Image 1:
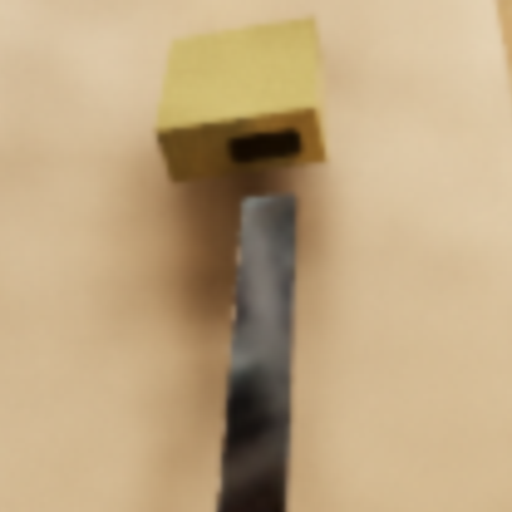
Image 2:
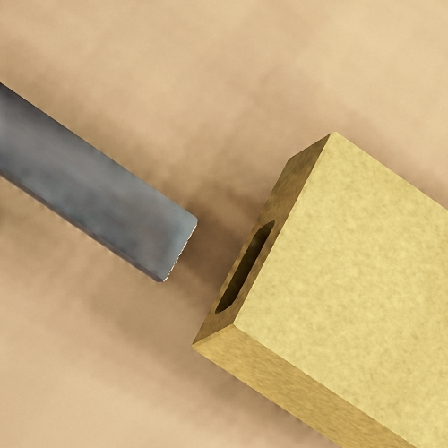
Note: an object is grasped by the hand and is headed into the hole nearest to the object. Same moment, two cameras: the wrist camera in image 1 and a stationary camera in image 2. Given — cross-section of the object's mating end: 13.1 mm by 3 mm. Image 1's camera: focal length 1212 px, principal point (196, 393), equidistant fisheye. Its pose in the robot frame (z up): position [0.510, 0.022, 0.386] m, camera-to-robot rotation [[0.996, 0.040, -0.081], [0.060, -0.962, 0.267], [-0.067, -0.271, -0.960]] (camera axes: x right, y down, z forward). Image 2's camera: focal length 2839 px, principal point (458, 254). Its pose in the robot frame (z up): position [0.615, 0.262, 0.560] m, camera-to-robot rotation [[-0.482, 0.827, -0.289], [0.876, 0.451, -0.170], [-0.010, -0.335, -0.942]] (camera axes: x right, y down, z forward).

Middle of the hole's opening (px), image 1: (265, 146)
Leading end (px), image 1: (270, 199)
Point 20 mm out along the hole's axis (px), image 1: (262, 196)
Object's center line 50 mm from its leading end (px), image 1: (262, 342)
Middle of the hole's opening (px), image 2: (245, 266)
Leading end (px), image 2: (180, 252)
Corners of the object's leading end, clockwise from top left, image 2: (194, 222), (202, 218), (166, 283), (159, 286)
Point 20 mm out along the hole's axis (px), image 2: (143, 198)
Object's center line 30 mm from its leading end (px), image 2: (29, 149)
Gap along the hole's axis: 8.0 mm
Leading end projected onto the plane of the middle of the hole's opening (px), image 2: (220, 279)
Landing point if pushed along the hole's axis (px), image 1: (271, 179)
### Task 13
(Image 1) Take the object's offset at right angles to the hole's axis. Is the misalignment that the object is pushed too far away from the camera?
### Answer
Yes
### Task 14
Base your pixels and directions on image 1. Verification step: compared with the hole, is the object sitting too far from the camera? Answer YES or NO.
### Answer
YES
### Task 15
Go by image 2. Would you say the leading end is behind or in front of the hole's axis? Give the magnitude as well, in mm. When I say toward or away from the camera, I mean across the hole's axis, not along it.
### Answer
Behind, 9.2 mm
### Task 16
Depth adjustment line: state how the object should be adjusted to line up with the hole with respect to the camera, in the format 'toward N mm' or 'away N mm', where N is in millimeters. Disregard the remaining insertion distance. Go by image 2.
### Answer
toward 9.2 mm
